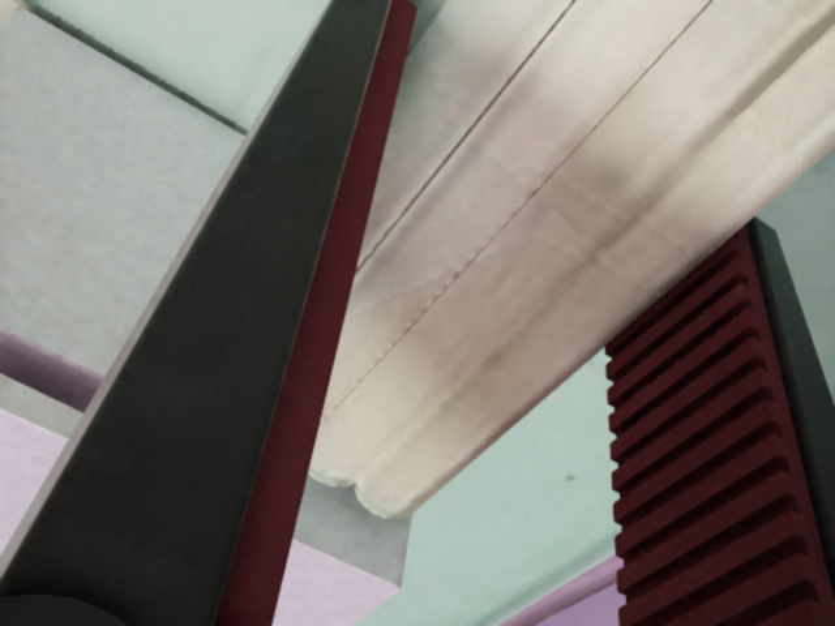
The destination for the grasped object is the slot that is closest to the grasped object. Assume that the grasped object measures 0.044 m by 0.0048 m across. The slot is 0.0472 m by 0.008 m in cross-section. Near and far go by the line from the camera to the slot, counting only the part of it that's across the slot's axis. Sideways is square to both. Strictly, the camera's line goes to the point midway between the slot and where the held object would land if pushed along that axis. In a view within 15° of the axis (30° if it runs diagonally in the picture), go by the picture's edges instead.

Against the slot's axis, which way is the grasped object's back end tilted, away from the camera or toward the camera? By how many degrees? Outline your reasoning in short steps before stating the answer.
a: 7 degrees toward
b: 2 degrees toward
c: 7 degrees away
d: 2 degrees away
Leading end at (282, 444)
50 mm back along its center line: (467, 235)
If it were straight, that would be at (466, 245)
The difference has a component of 9.1 px away from the camera
At about 4.73 px/mm, that's 9.1 / 4.73 = 1.9 mm
Its back end leans asin(1.9 / 50) = 2° that way, so its leading end points toward the camera
Answer: d
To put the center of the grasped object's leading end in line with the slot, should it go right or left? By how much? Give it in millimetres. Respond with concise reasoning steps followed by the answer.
Leading end at (282, 444), slot at (128, 411)
Gap along the axis ≈ 12.8 mm
Pushed straight in, it lands at (247, 481)
Its miss has a component of 137.0 px right
Scale that way ≈ 6.32 px/mm
Offset = 137.0 / 6.32 = 21.7 mm
Answer: 21.7 mm left
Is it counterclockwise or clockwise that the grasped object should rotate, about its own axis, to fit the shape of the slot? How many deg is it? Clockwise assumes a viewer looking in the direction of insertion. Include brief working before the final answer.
Across its leading end, its midline runs from (170, 370) to (389, 515)
Matched to the slot, that would run from (161, 386) to (394, 497)
So it's rolled about 10° clockwise
Answer: 10 degrees counterclockwise
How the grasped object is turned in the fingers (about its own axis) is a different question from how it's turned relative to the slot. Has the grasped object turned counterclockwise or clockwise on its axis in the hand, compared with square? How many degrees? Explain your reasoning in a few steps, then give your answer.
Across its leading end, its midline runs from (170, 370) to (389, 515)
Square in the fingers, that would run from (160, 387) to (394, 496)
So it's rolled about 11° clockwise
Answer: 11 degrees clockwise
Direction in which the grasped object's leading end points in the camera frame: [-0.54, 0.59, 0.60]
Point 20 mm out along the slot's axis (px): (175, 341)
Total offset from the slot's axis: 21.9 mm
